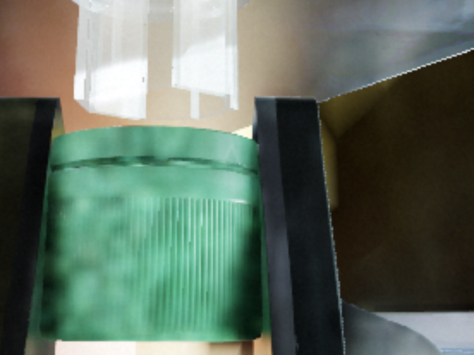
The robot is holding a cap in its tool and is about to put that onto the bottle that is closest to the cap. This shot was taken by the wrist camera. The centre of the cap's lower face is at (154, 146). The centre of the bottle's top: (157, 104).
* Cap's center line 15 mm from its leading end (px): (151, 281)
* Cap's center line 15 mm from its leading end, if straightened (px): (151, 281)
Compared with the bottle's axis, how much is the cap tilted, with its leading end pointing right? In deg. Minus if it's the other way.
0
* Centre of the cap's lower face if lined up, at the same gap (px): (156, 150)
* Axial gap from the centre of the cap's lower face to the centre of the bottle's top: 5.7 mm
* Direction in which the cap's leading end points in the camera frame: [0.00, -0.92, 0.39]
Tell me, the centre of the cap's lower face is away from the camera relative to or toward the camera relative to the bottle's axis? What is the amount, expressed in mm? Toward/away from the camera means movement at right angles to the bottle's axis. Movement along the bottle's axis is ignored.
2.7 mm toward
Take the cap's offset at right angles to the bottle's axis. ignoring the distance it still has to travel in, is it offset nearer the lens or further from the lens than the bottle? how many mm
nearer the lens, 2.7 mm
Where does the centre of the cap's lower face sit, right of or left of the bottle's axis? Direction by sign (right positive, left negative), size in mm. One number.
-0.3
